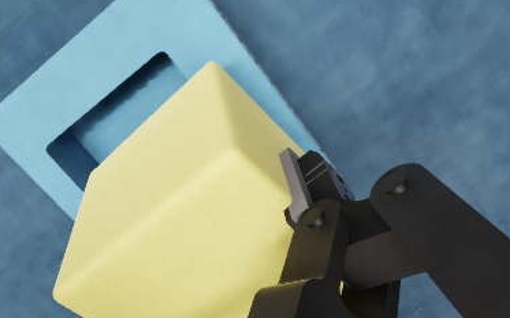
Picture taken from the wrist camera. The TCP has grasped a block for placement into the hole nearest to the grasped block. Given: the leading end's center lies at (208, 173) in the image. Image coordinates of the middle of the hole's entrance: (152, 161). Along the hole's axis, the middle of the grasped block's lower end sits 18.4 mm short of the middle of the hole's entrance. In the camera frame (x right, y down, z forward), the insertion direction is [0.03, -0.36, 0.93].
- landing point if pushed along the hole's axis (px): (209, 158)
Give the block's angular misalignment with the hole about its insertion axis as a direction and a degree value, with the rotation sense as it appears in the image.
anticlockwise 5 deg
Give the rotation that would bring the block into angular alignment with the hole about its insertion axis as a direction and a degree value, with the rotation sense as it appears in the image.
clockwise 5 deg
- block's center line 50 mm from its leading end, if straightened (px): (205, 232)
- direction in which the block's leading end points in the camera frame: [-0.05, -0.52, 0.85]
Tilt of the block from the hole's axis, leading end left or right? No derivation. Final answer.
left
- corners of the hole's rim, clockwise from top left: (41, 149), (162, 48), (263, 174), (144, 256)
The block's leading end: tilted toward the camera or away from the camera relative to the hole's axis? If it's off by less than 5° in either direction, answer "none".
toward
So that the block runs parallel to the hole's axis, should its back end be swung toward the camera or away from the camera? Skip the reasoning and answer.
toward
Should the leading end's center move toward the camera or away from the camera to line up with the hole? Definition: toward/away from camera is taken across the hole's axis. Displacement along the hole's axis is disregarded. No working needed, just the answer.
away
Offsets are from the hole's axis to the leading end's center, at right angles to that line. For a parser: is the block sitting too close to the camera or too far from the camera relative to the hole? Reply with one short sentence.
It is too close to the camera.
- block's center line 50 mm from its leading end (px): (216, 255)
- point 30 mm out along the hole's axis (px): (142, 187)
